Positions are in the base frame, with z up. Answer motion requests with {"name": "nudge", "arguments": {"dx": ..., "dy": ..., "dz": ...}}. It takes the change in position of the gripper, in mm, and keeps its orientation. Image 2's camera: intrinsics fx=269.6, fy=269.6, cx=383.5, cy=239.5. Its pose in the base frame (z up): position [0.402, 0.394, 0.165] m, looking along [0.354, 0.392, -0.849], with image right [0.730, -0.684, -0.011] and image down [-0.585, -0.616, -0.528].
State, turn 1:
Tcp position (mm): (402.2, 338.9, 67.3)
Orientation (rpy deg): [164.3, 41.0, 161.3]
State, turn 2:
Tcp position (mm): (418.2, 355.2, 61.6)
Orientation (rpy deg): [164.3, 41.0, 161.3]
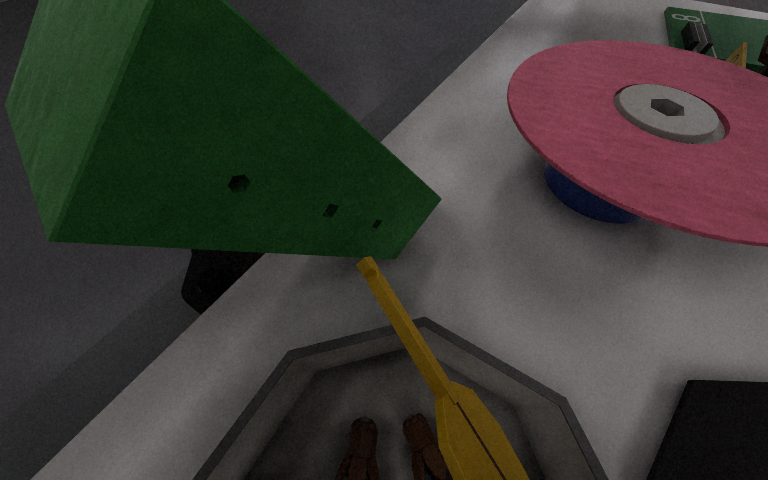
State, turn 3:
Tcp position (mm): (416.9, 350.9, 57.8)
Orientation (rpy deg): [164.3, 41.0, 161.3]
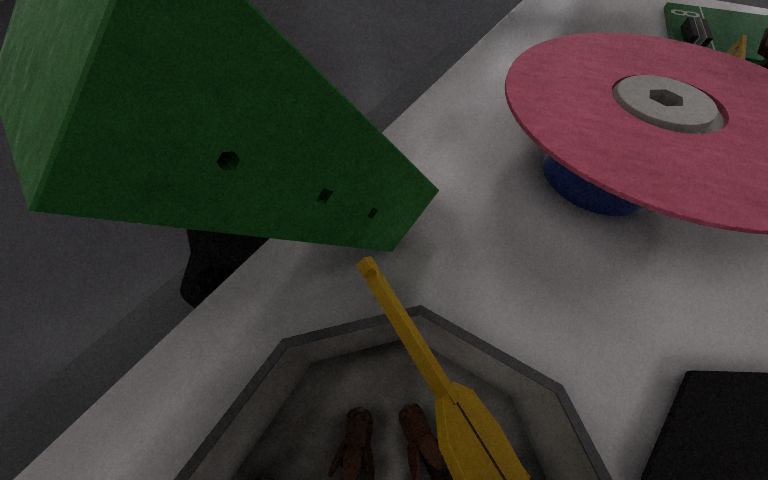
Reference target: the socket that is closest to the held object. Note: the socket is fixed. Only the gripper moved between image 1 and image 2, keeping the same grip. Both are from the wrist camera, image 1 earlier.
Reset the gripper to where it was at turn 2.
{"name": "nudge", "arguments": {"dx": 1.3, "dy": 4.3, "dz": 3.8}}

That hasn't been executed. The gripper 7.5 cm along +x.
{"name": "nudge", "arguments": {"dx": 75.0, "dy": 0.0, "dz": 0.0}}
